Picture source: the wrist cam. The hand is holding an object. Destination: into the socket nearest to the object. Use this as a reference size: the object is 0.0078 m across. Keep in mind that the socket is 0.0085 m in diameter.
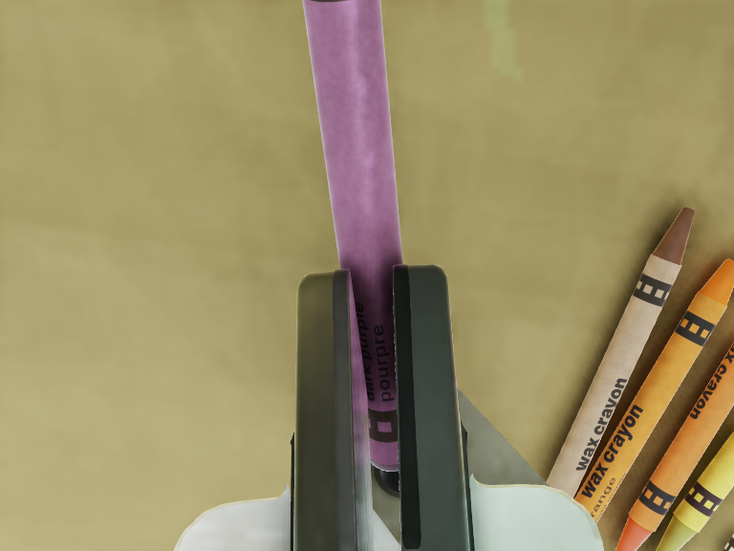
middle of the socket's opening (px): x=406, y=469
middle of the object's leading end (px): x=392, y=453
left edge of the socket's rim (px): x=380, y=470
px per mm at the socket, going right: 6.2
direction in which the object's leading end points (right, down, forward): [0.10, 0.81, 0.58]
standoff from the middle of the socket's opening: 12.1 mm
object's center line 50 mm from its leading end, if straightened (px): x=371, y=197
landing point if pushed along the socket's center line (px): x=396, y=494
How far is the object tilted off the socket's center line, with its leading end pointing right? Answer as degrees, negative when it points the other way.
1
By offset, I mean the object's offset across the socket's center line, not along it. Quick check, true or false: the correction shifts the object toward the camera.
False
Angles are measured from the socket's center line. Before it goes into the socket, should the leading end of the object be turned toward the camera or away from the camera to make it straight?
away
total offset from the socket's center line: 4.8 mm
